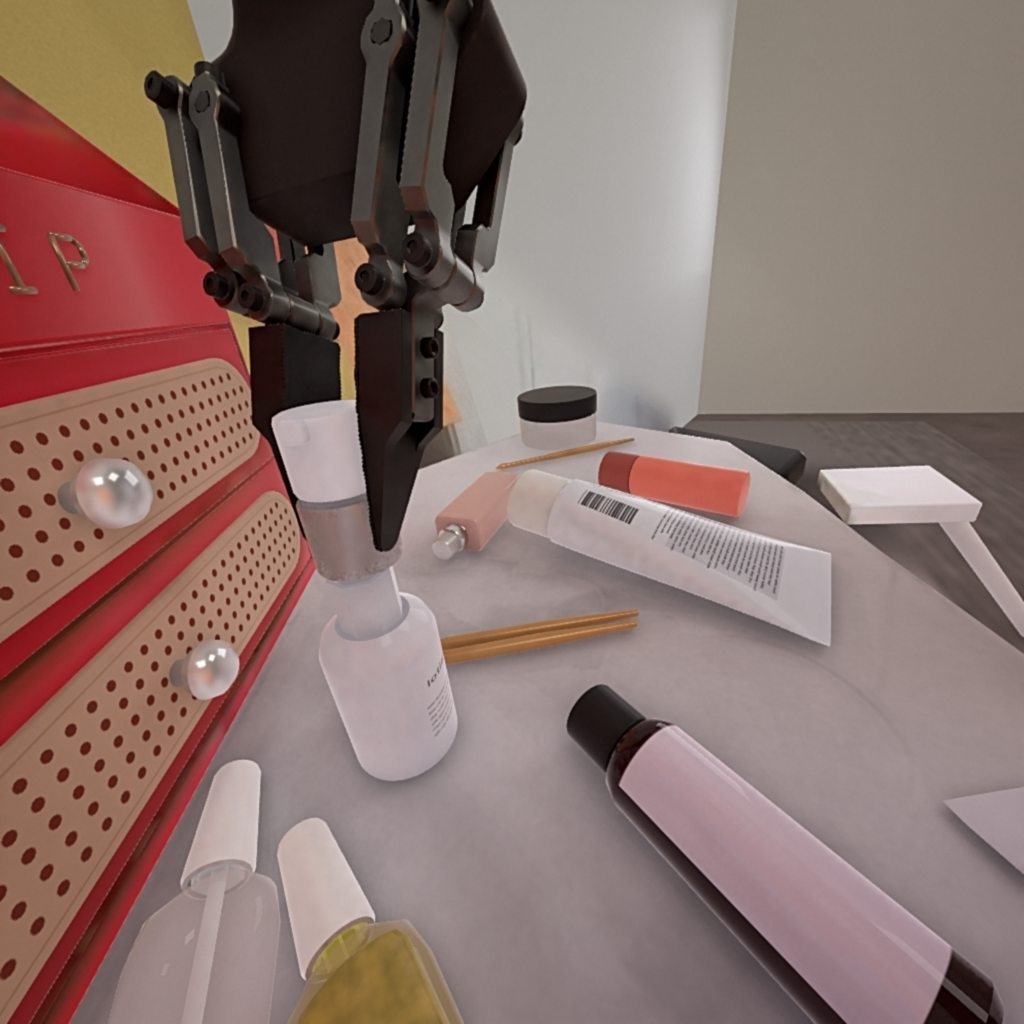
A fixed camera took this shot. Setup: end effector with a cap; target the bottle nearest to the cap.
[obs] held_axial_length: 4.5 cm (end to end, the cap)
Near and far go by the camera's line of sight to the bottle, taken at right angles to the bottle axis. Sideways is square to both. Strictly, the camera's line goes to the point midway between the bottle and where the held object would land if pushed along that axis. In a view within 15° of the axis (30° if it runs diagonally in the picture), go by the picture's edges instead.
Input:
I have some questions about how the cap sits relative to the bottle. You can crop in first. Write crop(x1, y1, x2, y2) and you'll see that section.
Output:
crop(250, 400, 540, 690)
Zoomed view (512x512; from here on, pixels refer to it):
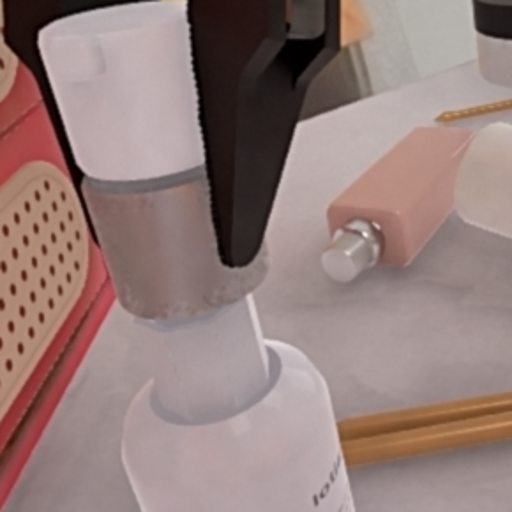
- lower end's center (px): (197, 281)
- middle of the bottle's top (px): (191, 297)
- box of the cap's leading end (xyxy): [119, 246, 272, 323]
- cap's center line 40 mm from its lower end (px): (133, 47)
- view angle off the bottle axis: 60 degrees
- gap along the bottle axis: 4.9 mm
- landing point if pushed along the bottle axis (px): (205, 305)
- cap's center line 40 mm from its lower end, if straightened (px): (130, 50)
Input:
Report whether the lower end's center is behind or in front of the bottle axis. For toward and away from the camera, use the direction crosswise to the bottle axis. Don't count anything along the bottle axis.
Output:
in front
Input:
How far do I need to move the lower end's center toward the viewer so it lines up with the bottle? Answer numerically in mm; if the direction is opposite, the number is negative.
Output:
-4.0
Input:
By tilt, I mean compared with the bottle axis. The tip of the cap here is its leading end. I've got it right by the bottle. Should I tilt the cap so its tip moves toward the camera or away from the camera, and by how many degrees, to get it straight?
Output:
Tip away from the camera, 2°
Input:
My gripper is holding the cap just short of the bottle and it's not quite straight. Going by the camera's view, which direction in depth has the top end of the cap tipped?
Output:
Away from the camera
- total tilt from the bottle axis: 3 degrees
